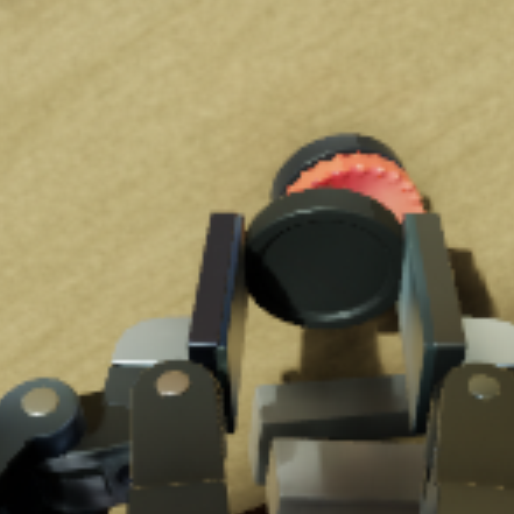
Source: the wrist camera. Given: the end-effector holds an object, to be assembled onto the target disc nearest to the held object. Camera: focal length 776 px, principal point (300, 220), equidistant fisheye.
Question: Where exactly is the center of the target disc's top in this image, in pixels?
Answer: (354, 230)
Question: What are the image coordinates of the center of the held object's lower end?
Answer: (325, 250)
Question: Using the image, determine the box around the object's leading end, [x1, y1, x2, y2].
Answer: [243, 185, 407, 306]
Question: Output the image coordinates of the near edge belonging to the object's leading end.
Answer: (301, 188)
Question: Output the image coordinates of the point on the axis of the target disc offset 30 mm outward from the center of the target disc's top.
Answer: (390, 326)
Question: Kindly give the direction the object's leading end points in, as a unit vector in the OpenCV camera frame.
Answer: [0.02, -0.65, 0.76]
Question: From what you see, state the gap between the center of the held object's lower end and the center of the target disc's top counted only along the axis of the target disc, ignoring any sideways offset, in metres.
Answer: 0.0140
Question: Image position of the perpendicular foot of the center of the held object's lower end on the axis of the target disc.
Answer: (370, 272)
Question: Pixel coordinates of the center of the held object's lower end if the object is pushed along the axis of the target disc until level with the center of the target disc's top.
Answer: (312, 209)
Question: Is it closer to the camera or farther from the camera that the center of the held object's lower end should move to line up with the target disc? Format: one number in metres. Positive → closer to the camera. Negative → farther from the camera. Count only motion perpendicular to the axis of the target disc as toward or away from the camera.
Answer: -0.0093
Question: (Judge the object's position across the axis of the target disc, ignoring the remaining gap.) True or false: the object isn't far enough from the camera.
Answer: True
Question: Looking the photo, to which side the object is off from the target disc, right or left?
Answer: Left
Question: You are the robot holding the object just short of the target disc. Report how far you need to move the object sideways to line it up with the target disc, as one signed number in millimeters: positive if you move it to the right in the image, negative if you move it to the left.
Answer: +7.0 mm
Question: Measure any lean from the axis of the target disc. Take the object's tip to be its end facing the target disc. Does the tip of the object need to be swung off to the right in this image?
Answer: No.
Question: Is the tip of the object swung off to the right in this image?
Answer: Yes.
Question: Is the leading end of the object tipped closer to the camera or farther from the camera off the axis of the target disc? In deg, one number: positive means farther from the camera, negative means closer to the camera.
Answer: -1
